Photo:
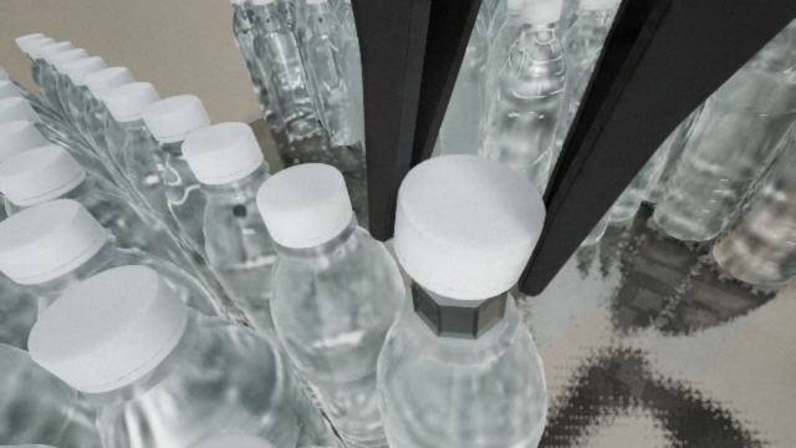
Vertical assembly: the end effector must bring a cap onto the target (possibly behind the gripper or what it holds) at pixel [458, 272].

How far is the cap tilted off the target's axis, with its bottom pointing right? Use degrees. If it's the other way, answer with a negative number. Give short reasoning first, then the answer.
Bottom at [458, 244]
10 mm back along its center line: [467, 211]
If it were straight, that would be at [459, 208]
The difference has a component of 8.7 px right
At about 5.14 px/mm, that's 8.7 / 5.14 = 1.7 mm
Its top leans asin(1.7 / 10) = 10° that way, so its bottom points left
Final answer: -10
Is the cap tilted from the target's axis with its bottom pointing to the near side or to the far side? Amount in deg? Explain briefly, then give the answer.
If it were straight, the cap would be seen about 45° from end-on
It's seen about 42° from end-on
Its top leans 45 - 42 = 3° to the near side, so its bottom points to the far side
Final answer: Far side, 3°
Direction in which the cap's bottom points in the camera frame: [-0.05, 0.68, 0.73]
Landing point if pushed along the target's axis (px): [458, 270]
